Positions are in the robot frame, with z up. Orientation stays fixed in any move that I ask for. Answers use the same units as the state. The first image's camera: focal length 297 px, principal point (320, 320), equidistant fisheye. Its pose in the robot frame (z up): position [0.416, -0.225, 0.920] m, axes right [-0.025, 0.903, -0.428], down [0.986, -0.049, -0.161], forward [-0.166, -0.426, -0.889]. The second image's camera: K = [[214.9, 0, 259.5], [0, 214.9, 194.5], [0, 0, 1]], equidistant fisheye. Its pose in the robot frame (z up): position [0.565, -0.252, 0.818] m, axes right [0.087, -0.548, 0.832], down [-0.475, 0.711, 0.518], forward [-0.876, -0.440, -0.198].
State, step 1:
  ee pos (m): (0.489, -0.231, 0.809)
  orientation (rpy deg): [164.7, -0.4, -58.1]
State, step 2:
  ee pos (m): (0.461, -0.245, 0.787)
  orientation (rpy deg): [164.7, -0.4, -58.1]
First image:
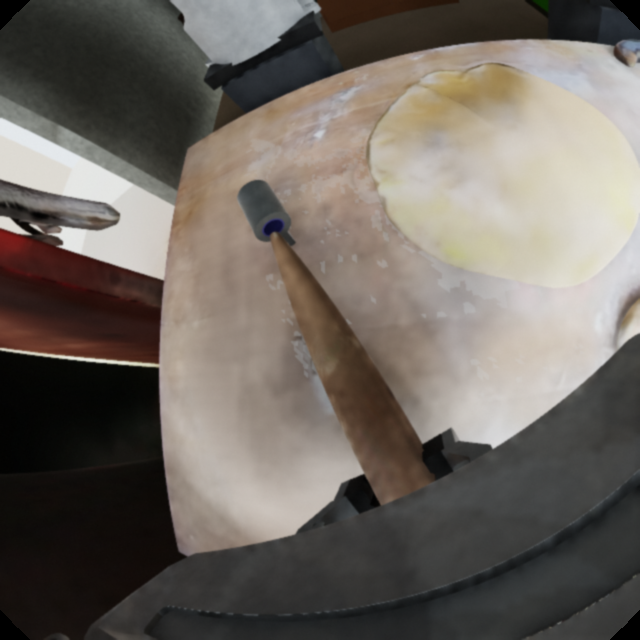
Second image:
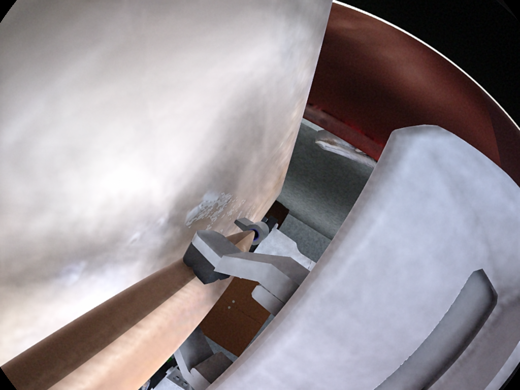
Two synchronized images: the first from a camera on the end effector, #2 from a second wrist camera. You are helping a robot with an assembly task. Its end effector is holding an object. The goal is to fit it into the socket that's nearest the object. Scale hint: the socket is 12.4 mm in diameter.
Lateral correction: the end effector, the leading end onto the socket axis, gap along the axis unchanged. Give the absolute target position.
(0.460, -0.243, 0.789)
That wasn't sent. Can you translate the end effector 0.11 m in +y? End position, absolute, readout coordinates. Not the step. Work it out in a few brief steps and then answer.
Now at (0.461, -0.245, 0.787)
Move by (0.000, 0.110, 0.000)
x: 0.461 + 0.000 = 0.461
y: -0.245 + 0.110 = -0.135
z: 0.787 + 0.000 = 0.787
=> (0.461, -0.135, 0.787)
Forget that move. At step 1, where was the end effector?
(0.489, -0.231, 0.809)
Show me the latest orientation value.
[164.7, -0.4, -58.1]
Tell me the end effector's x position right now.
0.461 m
